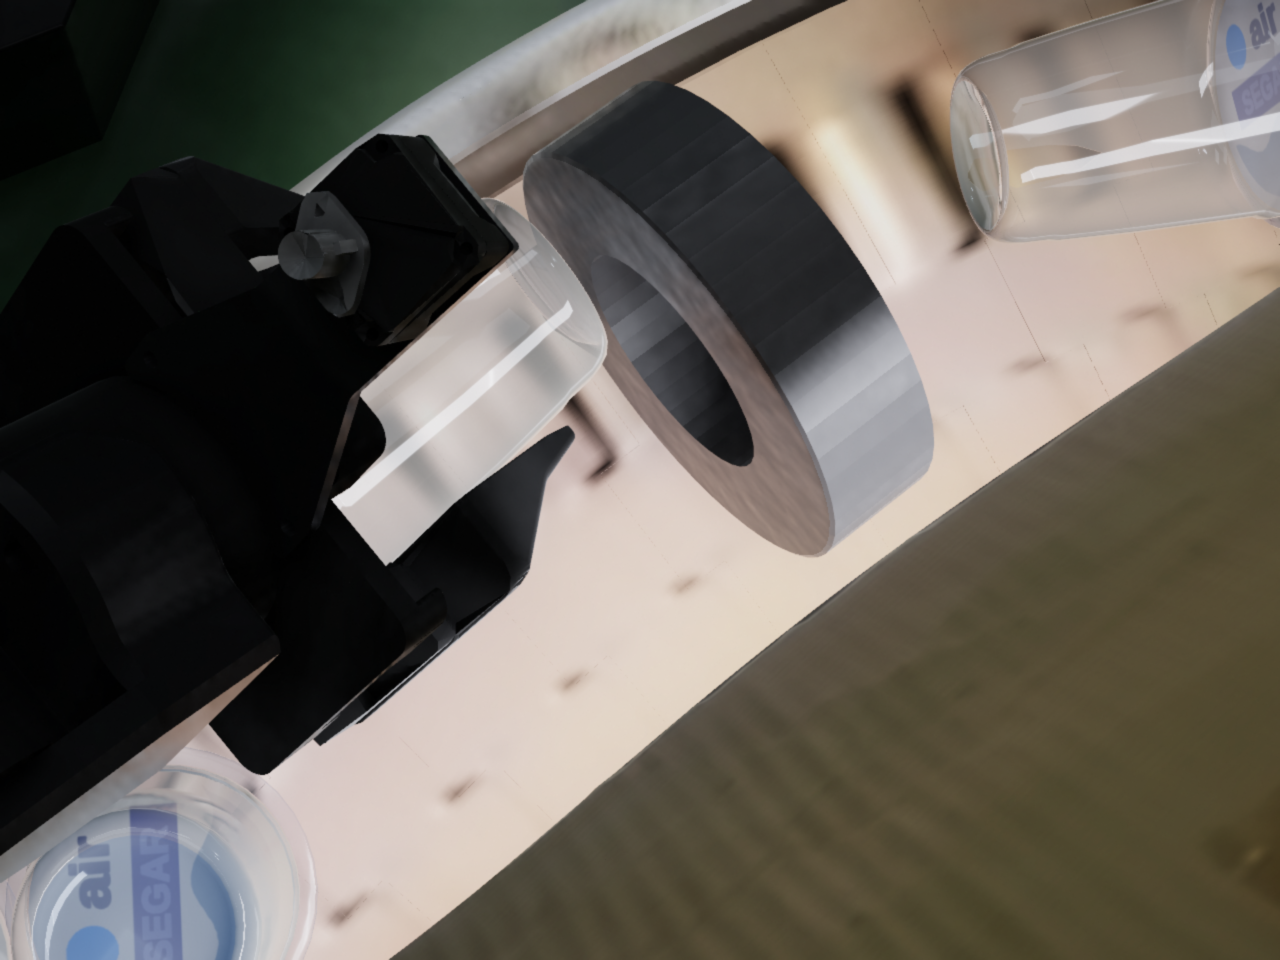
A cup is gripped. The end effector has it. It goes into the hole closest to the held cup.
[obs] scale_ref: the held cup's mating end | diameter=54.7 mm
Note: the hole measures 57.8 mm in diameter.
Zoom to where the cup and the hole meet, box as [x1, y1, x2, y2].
[270, 0, 1020, 750]
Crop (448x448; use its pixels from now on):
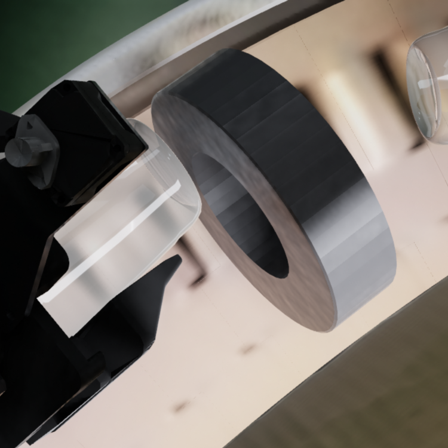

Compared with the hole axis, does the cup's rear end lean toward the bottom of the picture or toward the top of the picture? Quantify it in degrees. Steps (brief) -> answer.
Leading end at (166, 164)
50 mm back along its center line: (65, 241)
If it were straight, that would be at (63, 238)
The difference has a component of 4.5 px toward the bottom of the picture
At about 2.63 px/mm, that's 4.5 / 2.63 = 1.7 mm
Its rear end leans asin(1.7 / 50) = 2° that way, so its leading end points toward the top of the picture
Answer: down, 2 degrees

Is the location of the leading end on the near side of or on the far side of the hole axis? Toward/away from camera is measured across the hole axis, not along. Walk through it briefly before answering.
Leading end at (166, 164), hole at (239, 216)
Gap along the axis ≈ 5.8 mm
Pushed straight in, it lands at (178, 156)
Its miss has a component of 14.3 px to the far side
Scale that way ≈ 0.68 px/mm
Offset = 14.3 / 0.68 = 21.0 mm
Answer: far side

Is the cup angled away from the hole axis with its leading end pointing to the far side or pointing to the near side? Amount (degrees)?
near side, 1 degree

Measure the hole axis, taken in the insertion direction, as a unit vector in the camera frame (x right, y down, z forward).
[0.78, -0.59, 0.22]

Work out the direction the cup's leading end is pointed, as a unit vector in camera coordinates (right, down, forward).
[0.76, -0.62, 0.20]
